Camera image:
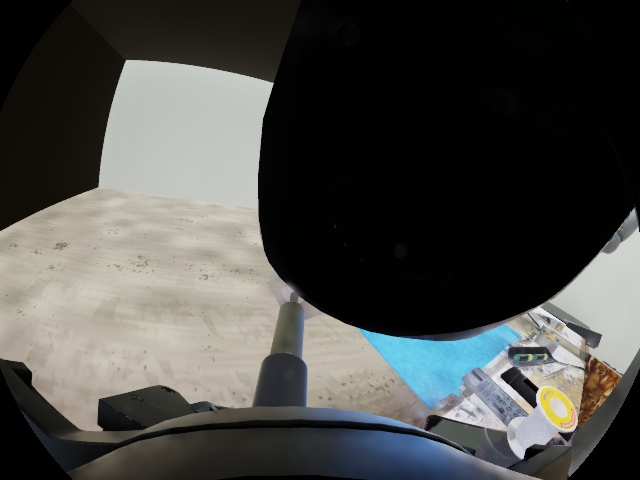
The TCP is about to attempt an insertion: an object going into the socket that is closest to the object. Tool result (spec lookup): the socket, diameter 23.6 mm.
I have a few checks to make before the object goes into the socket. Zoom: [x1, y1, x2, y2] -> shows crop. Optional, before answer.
[240, 280, 340, 380]
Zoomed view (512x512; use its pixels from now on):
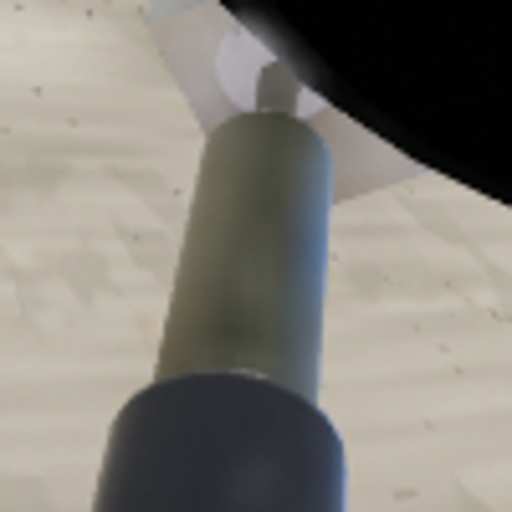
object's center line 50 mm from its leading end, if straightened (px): x=262, y=240
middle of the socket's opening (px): x=279, y=67

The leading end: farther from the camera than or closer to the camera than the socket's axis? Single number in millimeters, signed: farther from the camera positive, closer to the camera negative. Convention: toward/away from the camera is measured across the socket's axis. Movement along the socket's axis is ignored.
0
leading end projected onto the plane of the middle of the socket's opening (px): x=280, y=68

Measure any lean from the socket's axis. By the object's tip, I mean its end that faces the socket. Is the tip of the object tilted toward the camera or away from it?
toward
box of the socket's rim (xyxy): [216, 10, 343, 121]
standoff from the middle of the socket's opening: 4 mm
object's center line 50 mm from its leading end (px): x=254, y=255
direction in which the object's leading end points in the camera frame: [-0.01, -0.33, 0.94]
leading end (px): x=279, y=78
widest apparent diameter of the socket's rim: 126 px
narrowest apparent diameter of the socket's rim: 109 px
